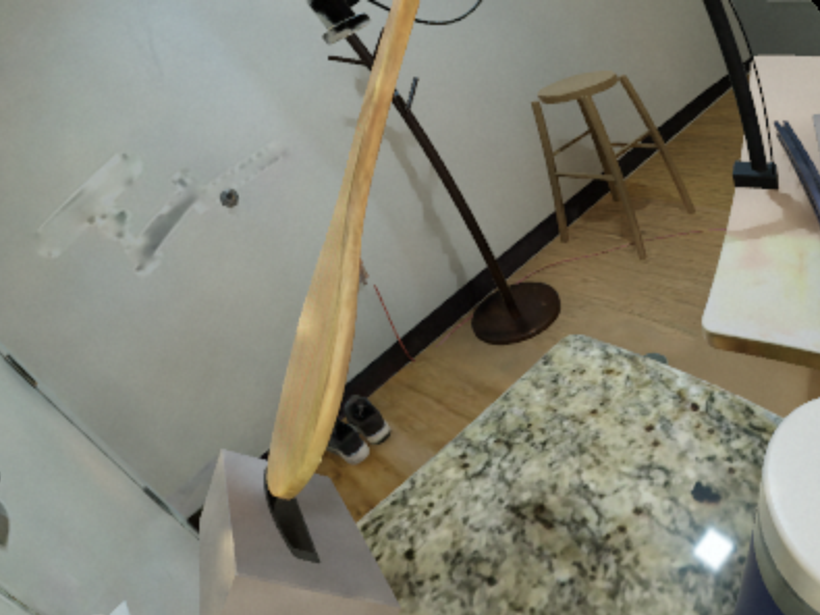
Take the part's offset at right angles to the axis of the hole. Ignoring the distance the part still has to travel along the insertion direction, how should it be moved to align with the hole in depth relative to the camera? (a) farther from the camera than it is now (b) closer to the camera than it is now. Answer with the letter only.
a

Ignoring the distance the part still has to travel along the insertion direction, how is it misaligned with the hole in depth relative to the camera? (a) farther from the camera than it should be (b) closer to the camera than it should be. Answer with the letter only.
b

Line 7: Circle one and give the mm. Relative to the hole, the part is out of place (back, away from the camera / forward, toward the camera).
Forward, toward the camera, 11.9 mm

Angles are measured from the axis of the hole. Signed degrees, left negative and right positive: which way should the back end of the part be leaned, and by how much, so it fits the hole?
+3.6°

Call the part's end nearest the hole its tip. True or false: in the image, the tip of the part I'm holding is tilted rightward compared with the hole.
True

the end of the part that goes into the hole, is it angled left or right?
right

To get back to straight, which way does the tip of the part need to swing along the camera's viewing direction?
Away from the camera

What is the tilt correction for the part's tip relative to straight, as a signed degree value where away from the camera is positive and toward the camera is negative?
+8.5°

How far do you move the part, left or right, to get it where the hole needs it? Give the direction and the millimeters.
4.3 mm right
